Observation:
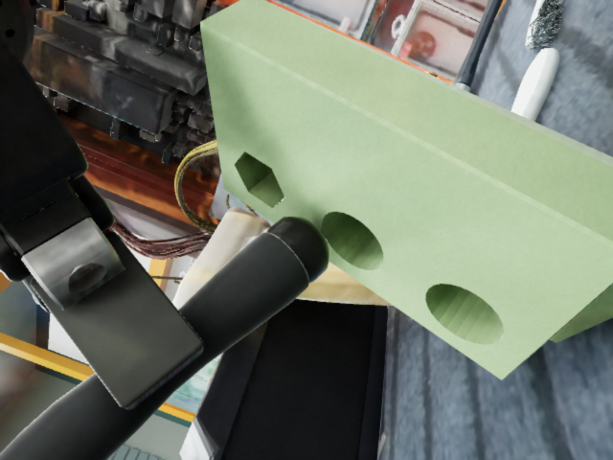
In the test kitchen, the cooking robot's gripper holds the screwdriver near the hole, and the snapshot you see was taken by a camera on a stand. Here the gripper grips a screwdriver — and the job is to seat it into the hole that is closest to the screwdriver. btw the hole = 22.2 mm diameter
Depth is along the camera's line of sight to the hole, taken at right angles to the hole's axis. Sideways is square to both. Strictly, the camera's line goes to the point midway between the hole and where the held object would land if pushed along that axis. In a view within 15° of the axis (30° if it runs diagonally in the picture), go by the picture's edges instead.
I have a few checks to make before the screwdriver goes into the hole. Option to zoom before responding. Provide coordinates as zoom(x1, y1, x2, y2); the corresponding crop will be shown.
zoom(140, 140, 420, 420)
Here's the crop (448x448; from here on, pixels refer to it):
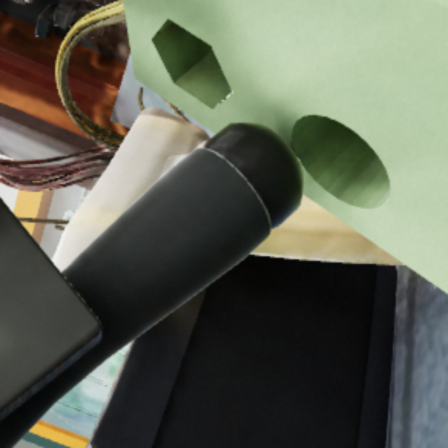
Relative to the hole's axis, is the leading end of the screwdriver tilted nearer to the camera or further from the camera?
nearer
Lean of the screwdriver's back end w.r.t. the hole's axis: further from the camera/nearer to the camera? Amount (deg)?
further, 4.5°
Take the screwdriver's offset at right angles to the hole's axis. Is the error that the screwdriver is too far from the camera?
Yes
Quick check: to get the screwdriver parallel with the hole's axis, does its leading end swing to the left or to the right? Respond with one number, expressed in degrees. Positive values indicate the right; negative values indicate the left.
-4.8
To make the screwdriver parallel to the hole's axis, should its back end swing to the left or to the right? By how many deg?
right, 4.8°
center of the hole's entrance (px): (339, 163)
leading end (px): (280, 152)
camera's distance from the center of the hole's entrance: 14.0 cm
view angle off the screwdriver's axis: 65.5°
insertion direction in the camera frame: [0.62, -0.61, 0.48]
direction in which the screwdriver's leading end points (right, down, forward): [0.71, -0.58, 0.41]
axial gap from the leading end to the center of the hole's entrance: 3.3 mm
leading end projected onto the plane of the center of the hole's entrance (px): (291, 141)
